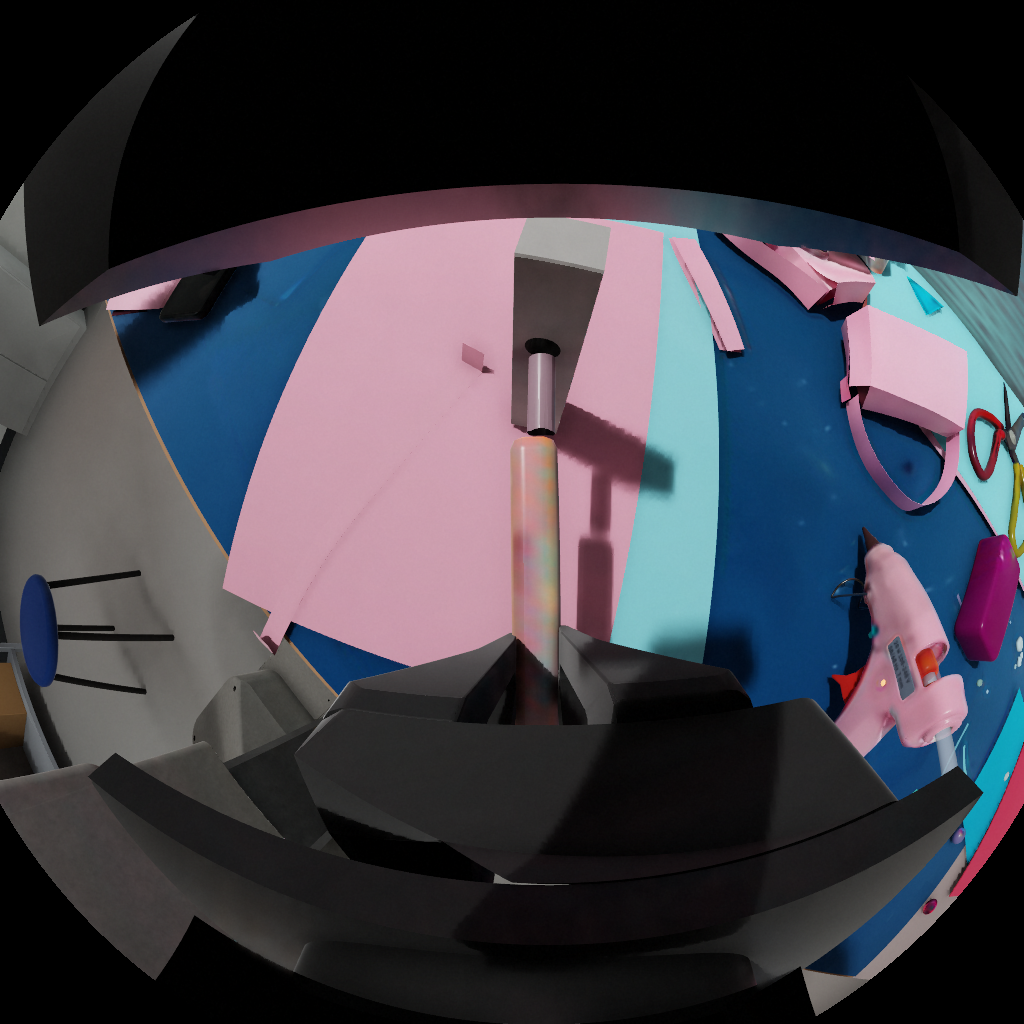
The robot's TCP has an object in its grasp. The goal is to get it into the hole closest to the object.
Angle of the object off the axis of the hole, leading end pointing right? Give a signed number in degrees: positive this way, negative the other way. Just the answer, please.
-13.4
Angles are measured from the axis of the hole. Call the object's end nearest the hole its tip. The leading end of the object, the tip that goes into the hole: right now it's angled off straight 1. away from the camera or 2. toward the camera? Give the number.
2
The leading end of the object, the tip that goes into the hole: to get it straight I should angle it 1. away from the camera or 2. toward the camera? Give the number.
1
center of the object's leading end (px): (541, 358)
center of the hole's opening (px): (542, 348)
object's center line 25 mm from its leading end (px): (543, 429)
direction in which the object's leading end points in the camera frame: [0.00, -1.00, 0.10]
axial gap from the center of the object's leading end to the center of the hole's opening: 4 mm
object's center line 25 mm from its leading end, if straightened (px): (525, 425)
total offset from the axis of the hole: 1 mm
